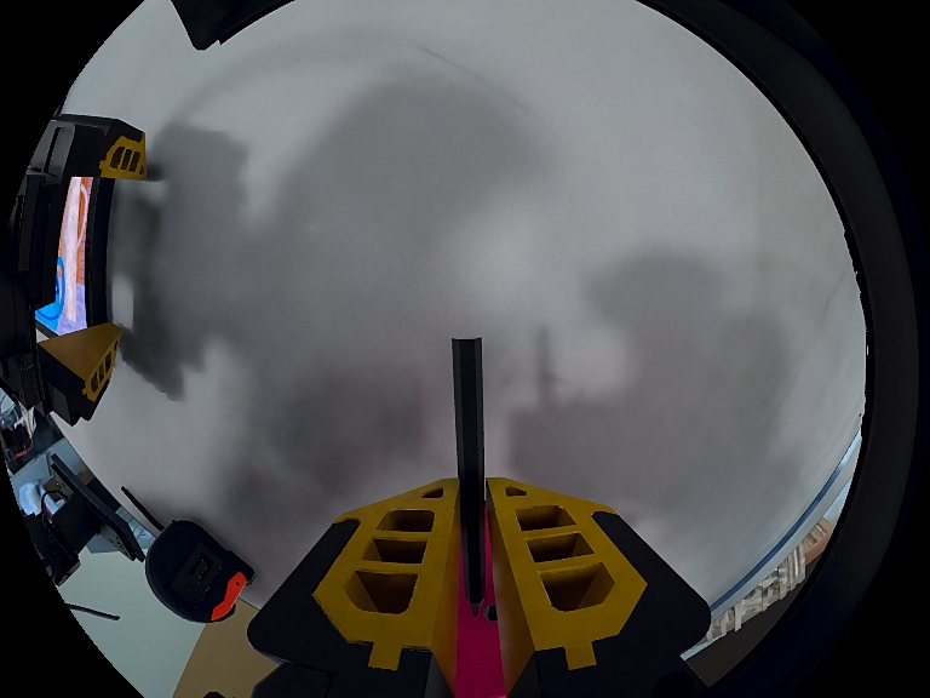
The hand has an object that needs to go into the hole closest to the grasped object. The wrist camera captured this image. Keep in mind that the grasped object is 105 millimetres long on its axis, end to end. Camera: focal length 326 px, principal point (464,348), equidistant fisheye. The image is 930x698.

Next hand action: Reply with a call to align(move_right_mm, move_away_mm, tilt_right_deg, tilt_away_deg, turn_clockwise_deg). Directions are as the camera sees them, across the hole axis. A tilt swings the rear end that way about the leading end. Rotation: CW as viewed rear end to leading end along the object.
align(7.5, 4.0, 1, -9, 0)
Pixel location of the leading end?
(475,615)
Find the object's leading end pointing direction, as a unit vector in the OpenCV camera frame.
[0.04, 0.99, 0.14]
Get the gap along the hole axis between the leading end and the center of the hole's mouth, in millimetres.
4.8 mm
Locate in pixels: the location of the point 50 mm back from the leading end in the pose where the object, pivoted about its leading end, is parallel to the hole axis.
(475,541)
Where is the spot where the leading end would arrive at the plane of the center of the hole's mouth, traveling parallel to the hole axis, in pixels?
(475,620)
